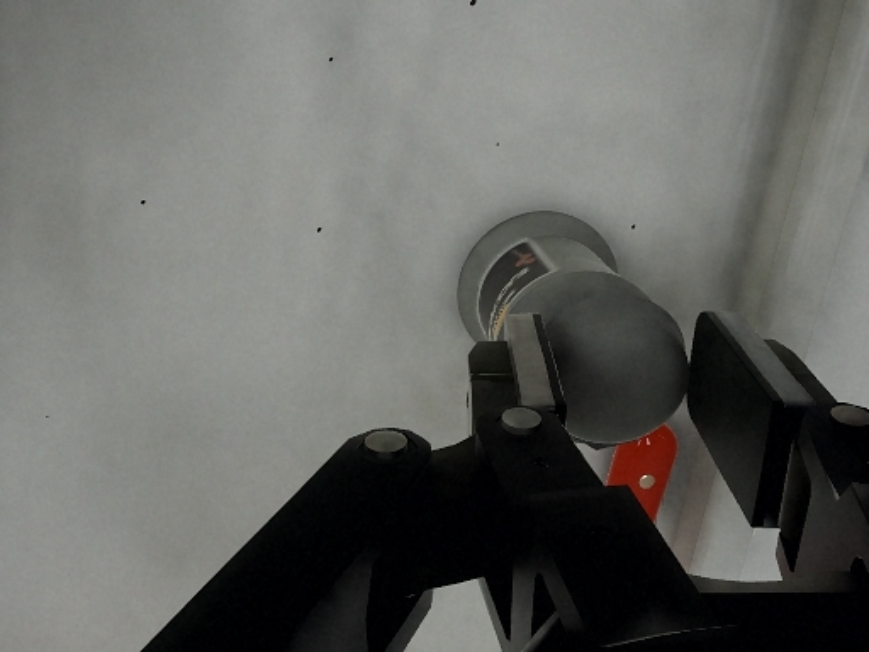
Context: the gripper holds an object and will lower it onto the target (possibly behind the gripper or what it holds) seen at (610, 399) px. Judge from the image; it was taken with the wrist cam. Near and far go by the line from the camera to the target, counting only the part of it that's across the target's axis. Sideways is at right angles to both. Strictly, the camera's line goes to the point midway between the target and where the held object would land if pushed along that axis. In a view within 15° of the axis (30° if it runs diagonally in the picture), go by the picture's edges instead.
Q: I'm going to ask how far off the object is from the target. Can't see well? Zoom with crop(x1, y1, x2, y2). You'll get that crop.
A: crop(420, 190, 790, 560)
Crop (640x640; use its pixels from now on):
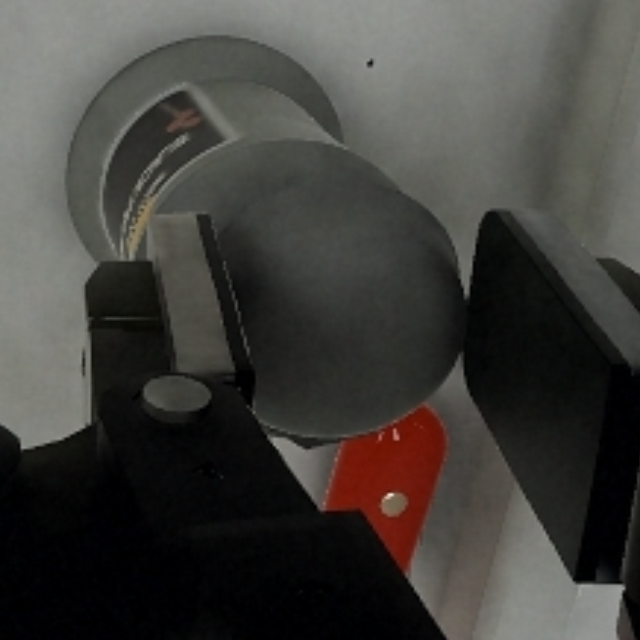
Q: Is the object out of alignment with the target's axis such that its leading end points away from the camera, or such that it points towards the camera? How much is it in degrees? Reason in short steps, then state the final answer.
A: If it were straight, the object would be seen about 30° from end-on
It's seen about 36° from end-on
Its back end leans 36 - 30 = 6° away from the camera, so its leading end points towards the camera
Answer: Towards, 6 deg
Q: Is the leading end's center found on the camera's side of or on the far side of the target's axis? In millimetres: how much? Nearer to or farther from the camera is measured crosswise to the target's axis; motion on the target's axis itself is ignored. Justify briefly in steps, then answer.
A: Leading end at (325, 295), target at (331, 361)
Gap along the axis ≈ 7.3 mm
Pushed straight on, it lands at (306, 269)
Its miss has a component of 90.2 px towards the camera
Scale that way ≈ 7.44 px/mm
Offset = 90.2 / 7.44 = 12.1 mm
Answer: Camera's side, 12.1 mm
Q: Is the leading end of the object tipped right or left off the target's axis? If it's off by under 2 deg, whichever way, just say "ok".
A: Right
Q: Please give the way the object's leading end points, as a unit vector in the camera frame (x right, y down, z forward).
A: [-0.02, -0.54, 0.84]
